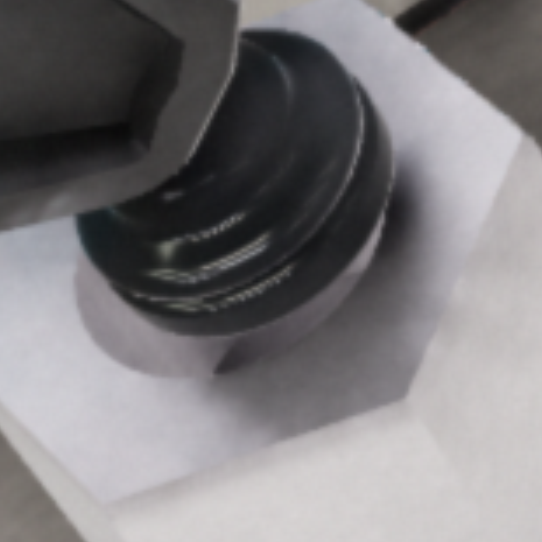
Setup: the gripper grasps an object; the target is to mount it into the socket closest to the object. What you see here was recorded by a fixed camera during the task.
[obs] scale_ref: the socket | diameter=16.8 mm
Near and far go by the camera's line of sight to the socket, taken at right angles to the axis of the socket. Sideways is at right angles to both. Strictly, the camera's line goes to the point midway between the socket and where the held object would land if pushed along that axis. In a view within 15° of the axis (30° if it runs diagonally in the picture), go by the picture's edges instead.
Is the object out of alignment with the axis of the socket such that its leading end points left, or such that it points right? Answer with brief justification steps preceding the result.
Leading end at (256, 209)
10 mm back along its center line: (159, 94)
If it were straight, that would be at (175, 88)
The difference has a component of 16.2 px left
At about 20.73 px/mm, that's 16.2 / 20.73 = 0.8 mm
Its top leans asin(0.8 / 10) = 5° that way, so its leading end points right
Answer: right
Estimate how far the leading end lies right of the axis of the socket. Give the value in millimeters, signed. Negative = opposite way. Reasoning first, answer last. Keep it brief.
Leading end at (256, 209), socket at (229, 238)
Gap along the axis ≈ 1.6 mm
Pushed straight in, it lands at (269, 227)
Its miss has a component of 39.3 px right
Scale that way ≈ 20.12 px/mm
Offset = 39.3 / 20.12 = 2.0 mm
Answer: 2.0
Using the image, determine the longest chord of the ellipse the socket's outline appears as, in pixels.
339
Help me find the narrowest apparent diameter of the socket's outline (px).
239
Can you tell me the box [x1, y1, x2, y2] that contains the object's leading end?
[115, 78, 399, 343]
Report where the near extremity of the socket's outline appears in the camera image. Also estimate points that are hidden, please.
(297, 340)
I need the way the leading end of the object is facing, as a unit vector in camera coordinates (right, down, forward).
[0.42, 0.59, 0.69]
